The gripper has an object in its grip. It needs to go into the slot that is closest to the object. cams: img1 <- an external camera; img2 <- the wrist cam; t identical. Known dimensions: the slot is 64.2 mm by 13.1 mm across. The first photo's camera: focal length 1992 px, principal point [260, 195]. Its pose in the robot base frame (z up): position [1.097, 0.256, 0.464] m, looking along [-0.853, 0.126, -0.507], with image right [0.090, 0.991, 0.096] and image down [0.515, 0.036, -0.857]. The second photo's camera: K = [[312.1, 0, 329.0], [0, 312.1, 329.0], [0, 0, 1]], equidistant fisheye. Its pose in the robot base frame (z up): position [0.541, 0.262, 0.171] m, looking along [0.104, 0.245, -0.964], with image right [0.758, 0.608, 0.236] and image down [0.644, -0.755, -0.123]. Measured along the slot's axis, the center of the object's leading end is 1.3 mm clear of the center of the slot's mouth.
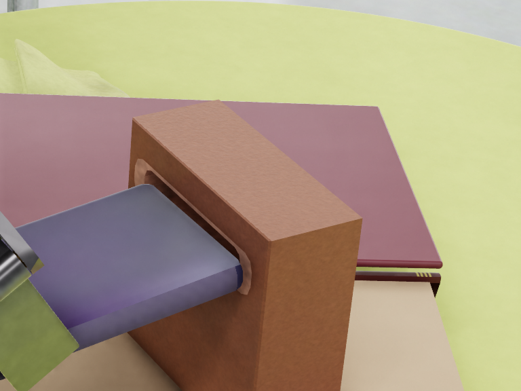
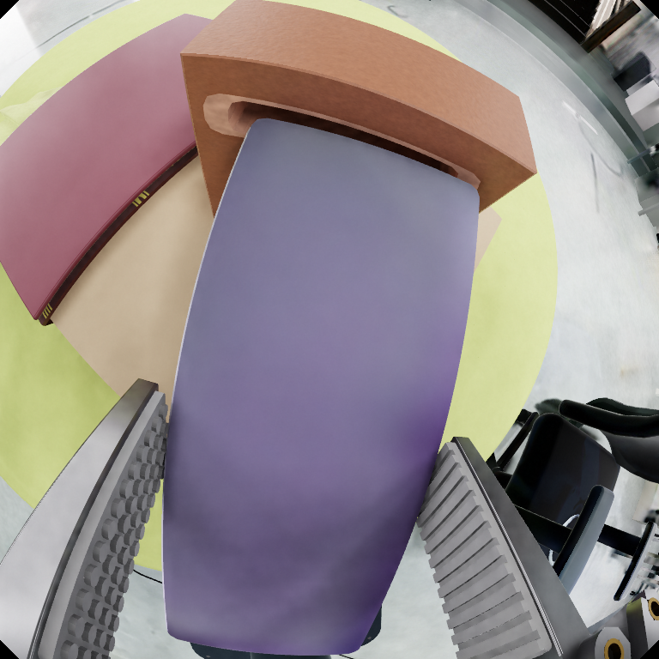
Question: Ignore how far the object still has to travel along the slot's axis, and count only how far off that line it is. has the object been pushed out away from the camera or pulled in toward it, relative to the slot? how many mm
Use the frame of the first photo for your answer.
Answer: pulled in toward the camera, 7 mm
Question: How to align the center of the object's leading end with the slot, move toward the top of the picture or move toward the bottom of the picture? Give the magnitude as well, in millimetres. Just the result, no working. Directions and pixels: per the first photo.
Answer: up, 3 mm
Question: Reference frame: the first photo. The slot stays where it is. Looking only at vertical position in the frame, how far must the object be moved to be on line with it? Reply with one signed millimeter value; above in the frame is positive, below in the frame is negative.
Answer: +3 mm
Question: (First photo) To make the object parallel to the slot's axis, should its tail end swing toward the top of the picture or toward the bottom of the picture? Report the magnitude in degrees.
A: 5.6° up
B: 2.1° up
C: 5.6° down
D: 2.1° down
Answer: A
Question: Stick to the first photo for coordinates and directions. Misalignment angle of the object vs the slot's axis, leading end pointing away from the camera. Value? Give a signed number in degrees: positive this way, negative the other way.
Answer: -3.3
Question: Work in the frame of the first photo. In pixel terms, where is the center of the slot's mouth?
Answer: [190, 224]
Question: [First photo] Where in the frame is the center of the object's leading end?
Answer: [198, 232]
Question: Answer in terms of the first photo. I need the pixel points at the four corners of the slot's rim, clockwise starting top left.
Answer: [145, 165], [241, 253], [238, 286], [143, 197]
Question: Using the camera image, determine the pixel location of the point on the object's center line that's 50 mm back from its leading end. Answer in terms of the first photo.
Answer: [67, 279]
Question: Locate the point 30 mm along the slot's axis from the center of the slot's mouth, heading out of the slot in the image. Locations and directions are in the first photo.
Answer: [113, 243]
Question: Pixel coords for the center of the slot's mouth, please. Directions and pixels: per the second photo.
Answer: [345, 143]
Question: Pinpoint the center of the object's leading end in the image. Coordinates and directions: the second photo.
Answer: [371, 152]
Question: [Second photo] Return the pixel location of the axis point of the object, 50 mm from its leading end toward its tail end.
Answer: [331, 343]
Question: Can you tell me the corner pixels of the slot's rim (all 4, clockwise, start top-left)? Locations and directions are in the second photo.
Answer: [227, 98], [464, 173], [440, 195], [229, 131]
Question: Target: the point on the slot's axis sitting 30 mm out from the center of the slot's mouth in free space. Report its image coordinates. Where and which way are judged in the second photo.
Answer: [321, 240]
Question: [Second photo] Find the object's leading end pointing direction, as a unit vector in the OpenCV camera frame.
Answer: [0.21, -0.98, 0.06]
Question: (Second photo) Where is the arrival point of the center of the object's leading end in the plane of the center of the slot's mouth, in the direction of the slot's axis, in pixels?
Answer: [372, 149]
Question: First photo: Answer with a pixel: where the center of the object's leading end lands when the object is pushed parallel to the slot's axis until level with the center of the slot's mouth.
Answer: [201, 231]
